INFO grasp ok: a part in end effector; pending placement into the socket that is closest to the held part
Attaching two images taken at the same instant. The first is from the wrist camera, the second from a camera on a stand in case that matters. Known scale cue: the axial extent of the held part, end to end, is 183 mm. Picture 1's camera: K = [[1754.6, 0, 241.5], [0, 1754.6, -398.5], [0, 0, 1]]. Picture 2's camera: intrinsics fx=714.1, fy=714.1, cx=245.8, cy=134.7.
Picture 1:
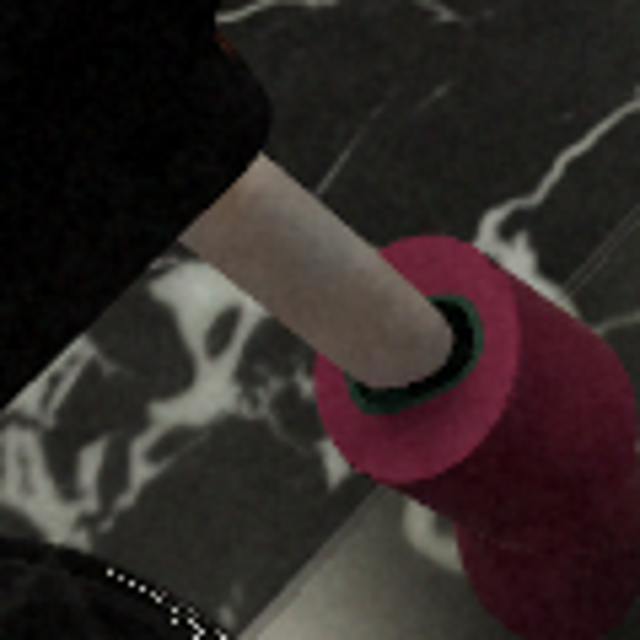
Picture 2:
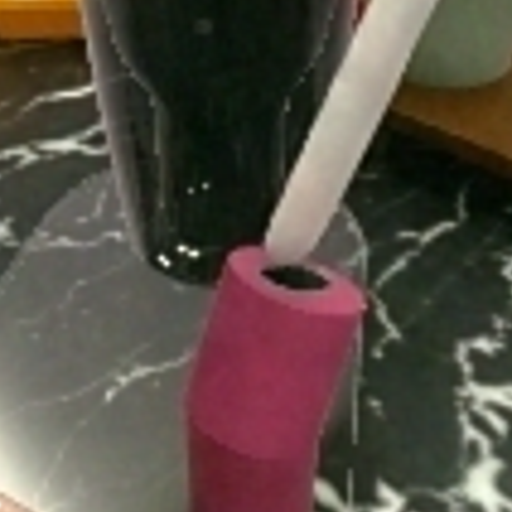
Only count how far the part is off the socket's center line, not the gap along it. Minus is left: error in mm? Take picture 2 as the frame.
-3.9 mm

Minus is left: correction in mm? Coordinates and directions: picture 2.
3.9 mm

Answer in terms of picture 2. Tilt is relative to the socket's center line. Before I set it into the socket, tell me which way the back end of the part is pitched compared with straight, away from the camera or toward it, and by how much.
Toward the camera by 5.0°

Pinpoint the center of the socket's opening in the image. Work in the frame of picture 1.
[412, 353]

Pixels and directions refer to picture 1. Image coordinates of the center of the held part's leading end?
[423, 368]

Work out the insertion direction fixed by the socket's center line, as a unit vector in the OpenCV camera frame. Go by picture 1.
[0.58, 0.57, 0.59]

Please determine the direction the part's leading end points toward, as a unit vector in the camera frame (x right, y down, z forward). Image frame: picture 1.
[0.58, 0.66, 0.47]

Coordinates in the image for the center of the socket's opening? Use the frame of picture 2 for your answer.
[296, 278]

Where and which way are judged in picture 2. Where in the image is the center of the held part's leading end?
[281, 260]

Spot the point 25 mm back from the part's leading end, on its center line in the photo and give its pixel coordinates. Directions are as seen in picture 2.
[333, 150]

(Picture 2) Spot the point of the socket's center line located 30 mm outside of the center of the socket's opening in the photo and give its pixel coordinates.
[343, 136]

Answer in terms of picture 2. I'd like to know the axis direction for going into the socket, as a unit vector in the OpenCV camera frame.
[-0.29, 0.94, 0.16]

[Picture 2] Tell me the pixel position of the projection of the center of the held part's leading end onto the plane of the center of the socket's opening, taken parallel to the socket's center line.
[278, 271]

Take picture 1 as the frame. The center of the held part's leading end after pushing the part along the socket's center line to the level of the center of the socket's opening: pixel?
[433, 374]

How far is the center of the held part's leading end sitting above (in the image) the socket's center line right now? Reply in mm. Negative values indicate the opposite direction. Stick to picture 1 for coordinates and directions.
-0.8

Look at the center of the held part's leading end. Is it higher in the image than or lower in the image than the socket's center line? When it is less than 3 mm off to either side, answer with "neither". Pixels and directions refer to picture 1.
neither
